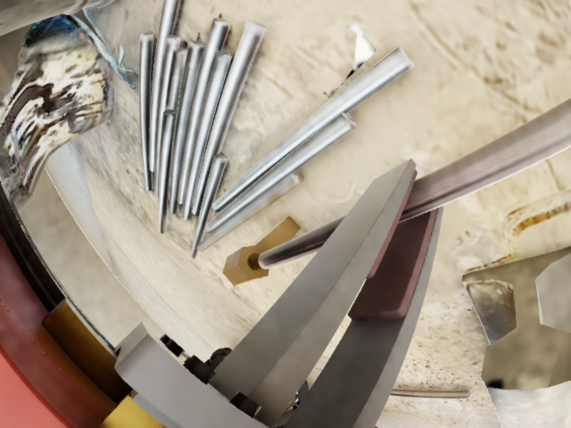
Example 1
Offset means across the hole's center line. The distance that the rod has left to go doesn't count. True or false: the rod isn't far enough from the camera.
False
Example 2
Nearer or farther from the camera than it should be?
farther
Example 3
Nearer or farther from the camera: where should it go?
nearer
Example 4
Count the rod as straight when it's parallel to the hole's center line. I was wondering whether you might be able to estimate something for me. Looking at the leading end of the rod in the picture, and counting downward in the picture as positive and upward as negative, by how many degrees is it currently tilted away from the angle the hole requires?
-2°
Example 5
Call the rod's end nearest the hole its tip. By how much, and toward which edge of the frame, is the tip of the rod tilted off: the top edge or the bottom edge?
2° toward the top edge
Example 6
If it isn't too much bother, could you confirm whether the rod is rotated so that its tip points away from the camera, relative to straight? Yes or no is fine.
Yes
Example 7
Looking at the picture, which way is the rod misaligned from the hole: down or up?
Down
